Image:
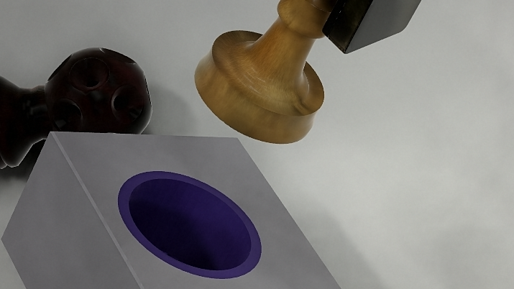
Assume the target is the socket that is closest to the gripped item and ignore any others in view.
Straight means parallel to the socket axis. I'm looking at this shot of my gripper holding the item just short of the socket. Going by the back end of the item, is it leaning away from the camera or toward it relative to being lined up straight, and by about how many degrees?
Toward the camera, 5°
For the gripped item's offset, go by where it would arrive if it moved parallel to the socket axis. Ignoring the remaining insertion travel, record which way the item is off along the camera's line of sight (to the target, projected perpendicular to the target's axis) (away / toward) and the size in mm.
Away, 4 mm
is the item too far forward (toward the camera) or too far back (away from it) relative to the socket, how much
too far back, 4 mm
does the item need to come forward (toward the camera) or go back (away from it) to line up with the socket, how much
forward, 4 mm
